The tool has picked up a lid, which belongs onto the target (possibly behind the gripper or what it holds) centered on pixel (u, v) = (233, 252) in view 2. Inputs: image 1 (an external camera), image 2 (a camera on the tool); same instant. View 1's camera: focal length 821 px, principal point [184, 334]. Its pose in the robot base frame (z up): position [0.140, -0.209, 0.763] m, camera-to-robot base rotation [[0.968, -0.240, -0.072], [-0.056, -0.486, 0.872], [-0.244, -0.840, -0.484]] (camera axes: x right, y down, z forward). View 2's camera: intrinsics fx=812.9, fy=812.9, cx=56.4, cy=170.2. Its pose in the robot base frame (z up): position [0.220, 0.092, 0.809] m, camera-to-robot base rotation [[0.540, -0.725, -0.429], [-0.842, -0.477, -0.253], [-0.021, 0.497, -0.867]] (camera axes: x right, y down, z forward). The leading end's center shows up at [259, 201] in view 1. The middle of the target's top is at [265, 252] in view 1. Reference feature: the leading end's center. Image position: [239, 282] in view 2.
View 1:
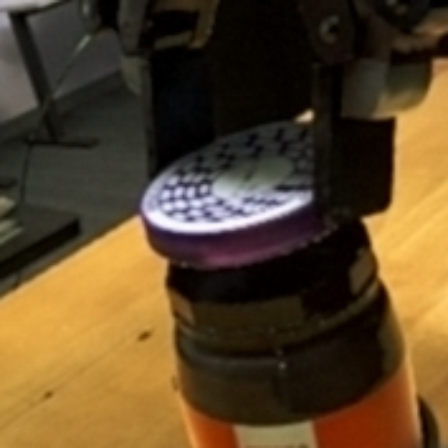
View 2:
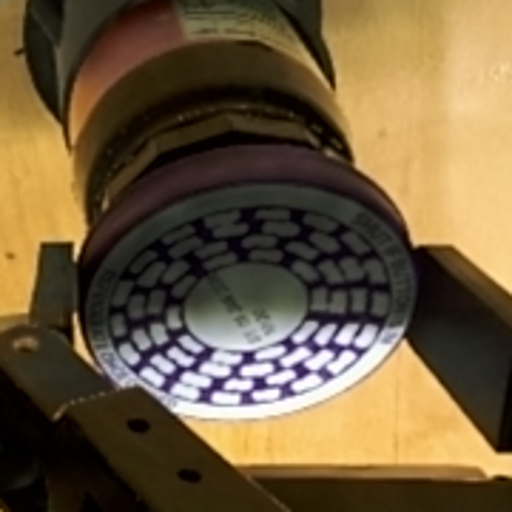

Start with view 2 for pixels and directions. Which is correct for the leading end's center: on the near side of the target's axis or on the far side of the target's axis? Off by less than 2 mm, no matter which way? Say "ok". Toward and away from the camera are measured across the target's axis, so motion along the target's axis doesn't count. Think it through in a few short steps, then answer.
View 2: leading end at [239, 282], target at [233, 252]
View 1: leading end at [259, 201], target at [265, 252]
Let g be the gap along the axis, d the offset away from view 2's camera, and s the offset to the right in view 2
s ≈ -0.7 mm
In view 2 it looks 6.1 mm out along the axis: 0.6 g + 0.8 d = 6.1
In view 1 it looks 14.5 mm out along the axis: 0.91 g - 0.34 d - 0.24 s = 14.5
Solving: g = 14.5 mm, d = -3.3 mm
Answer: Near side
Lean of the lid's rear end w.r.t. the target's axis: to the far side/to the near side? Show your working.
Leading end at [239, 282]
10 mm back along its center line: [247, 318]
If it were straight, that would be at [248, 314]
The difference has a component of 3.5 px to the far side
At about 4.03 px/mm, that's 3.5 / 4.03 = 0.9 mm
Its rear end leans asin(0.9 / 10) = 5° that way, so its leading end points to the near side
Answer: Far side
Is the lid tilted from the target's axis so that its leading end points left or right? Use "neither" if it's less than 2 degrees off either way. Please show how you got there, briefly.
Leading end at [239, 282]
10 mm back along its center line: [247, 318]
If it were straight, that would be at [248, 314]
The difference has a component of 1.1 px left
At about 5.31 px/mm, that's 1.1 / 5.31 = 0.2 mm
Its rear end leans asin(0.2 / 10) = 1° that way, so its leading end points right
Answer: neither
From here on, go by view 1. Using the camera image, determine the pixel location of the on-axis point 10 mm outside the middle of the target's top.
[258, 221]
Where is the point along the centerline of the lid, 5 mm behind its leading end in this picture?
[254, 185]
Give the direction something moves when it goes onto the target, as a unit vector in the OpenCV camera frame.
[0.24, 0.84, 0.48]
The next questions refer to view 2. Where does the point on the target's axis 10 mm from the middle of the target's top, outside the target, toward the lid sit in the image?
[241, 280]
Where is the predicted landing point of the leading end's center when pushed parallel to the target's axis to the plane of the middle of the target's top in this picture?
[227, 241]
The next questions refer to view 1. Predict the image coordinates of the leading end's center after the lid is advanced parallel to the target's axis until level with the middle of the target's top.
[269, 247]
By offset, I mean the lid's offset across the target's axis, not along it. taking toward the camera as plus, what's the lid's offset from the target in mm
-3.1 mm
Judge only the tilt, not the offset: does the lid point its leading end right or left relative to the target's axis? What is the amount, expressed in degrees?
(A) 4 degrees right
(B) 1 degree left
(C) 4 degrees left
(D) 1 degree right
A
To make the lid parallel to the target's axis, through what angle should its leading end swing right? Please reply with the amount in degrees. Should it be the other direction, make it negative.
-4
